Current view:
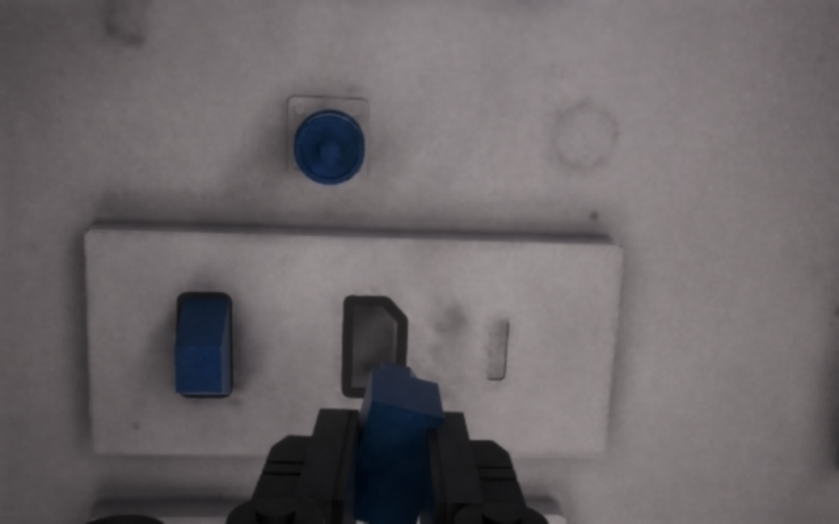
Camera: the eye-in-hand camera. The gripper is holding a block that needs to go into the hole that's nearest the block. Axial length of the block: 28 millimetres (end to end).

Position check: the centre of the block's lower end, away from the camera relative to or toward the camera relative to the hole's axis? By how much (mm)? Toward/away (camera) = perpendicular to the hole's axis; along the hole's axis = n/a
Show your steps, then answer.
Leading end at (391, 407), hole at (374, 347)
Gap along the axis ≈ 27.5 mm
Pushed straight in, it lands at (384, 362)
Its miss has a component of 16.6 px away from the camera
Scale that way ≈ 4.29 px/mm
Offset = 16.6 / 4.29 = 3.9 mm
=> 3.9 mm away
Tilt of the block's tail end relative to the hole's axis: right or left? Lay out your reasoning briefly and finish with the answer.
Leading end at (391, 407)
20 mm back along its center line: (391, 449)
If it were straight, that would be at (399, 450)
The difference has a component of 7.6 px left
At about 5.84 px/mm, that's 7.6 / 5.84 = 1.3 mm
Its tail end leans asin(1.3 / 20) = 4° that way, so its leading end points right
=> left
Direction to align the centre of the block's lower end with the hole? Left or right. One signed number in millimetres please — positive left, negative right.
1.6
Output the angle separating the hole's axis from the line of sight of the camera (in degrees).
17
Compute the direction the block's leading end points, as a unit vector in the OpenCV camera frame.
[-0.02, -0.20, 0.98]
